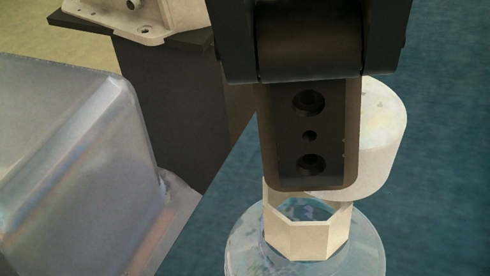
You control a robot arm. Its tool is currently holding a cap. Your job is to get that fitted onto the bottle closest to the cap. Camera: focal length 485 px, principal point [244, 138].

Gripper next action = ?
Tilt the cap's rear end 6.1° to the left, pivoting on its lower end. Shift the cap 7 mm to the left and 8 mm toward the viewer. Then push it straight on.
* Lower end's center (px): [331, 159]
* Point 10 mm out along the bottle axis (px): [306, 166]
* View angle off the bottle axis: 40.5°
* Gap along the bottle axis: 5 mm
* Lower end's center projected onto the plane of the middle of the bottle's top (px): [331, 171]
